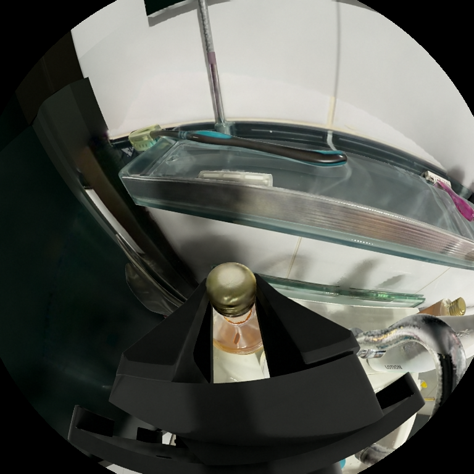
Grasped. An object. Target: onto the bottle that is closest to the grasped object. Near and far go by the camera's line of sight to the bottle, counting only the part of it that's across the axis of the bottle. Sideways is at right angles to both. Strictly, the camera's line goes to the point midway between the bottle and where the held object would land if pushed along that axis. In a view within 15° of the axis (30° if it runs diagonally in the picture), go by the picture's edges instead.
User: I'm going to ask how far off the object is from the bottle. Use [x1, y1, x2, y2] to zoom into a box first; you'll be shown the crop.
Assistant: [180, 240, 280, 340]
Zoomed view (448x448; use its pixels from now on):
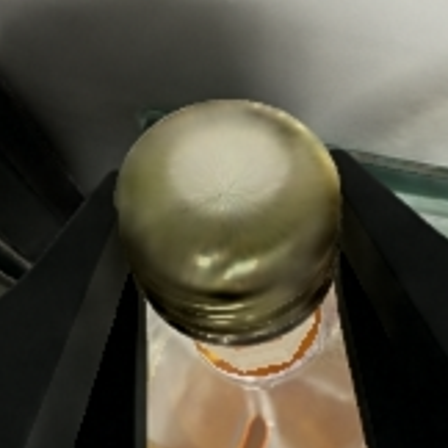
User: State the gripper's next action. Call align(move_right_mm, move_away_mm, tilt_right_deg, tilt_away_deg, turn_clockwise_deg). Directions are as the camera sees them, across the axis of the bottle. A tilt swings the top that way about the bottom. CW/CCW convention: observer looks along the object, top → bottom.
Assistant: align(-1.0, 2.7, -6, -1, 0)
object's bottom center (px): x=235, y=249
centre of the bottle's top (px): x=246, y=293
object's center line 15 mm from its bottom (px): x=231, y=206
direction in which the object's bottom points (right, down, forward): [0.01, 0.64, 0.77]
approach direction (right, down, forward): [0.10, 0.59, 0.80]
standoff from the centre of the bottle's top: 32.4 mm
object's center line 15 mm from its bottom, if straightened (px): x=221, y=212
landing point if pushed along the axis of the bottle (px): x=257, y=305
